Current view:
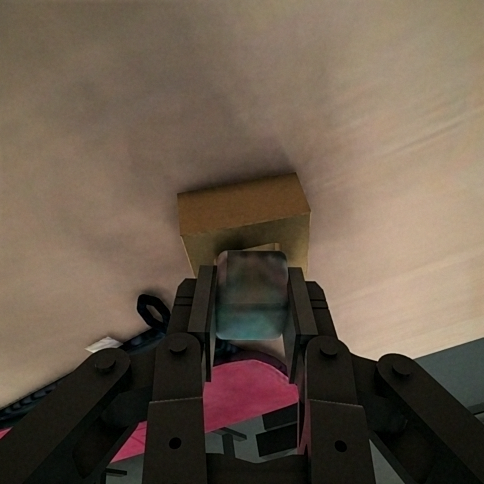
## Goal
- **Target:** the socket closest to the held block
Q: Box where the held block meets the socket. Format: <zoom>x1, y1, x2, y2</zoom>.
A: <zoom>140, 190, 330, 380</zoom>
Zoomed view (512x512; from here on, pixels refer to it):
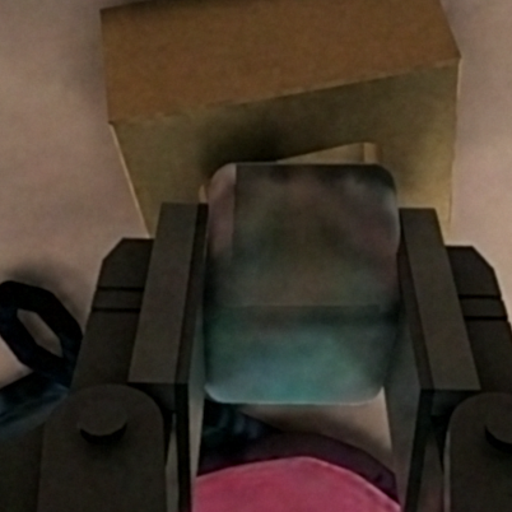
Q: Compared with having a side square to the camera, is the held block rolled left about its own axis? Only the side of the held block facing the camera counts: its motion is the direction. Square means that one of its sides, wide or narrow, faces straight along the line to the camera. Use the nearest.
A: no
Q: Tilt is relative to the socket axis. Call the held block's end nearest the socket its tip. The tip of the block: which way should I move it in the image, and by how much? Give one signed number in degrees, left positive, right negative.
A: 9.7°
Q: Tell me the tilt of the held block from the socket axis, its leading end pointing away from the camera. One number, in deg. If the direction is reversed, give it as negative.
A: 1.9
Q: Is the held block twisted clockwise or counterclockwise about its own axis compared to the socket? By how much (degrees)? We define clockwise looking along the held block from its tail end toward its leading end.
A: clockwise, 8.0°
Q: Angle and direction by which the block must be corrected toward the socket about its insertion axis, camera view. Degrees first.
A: 8.0° counterclockwise
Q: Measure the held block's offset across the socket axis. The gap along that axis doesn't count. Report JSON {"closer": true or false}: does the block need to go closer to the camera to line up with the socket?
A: {"closer": false}
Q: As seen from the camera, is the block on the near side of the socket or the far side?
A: near
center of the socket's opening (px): [295, 215]
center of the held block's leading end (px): [297, 209]
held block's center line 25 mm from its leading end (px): [298, 362]
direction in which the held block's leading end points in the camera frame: [0.01, -0.76, 0.65]
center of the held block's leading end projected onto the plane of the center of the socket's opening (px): [292, 185]
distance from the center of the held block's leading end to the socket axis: 8 mm
